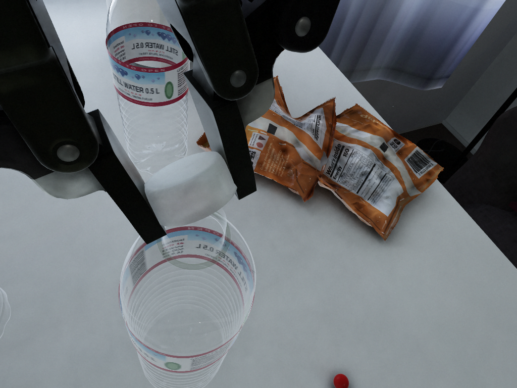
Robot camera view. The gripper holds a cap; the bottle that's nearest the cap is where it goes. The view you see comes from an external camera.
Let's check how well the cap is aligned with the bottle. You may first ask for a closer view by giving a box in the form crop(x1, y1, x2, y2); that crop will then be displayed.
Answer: crop(100, 140, 270, 310)
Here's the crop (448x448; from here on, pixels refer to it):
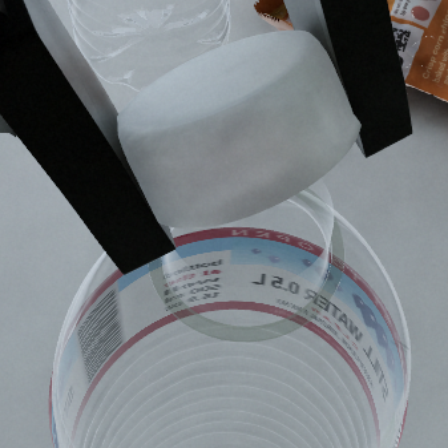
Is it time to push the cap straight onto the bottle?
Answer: No. Tilt the cap's top 27° right and 29° to the near side, pivoting on its leading end. Then push it straight on.
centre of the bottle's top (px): (251, 212)
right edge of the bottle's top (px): (335, 216)
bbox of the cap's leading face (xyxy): [148, 101, 363, 231]
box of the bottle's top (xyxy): [164, 144, 334, 287]
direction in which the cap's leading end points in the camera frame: [0.33, 0.84, 0.44]
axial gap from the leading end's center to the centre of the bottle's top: 12.1 mm
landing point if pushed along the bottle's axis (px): (252, 211)
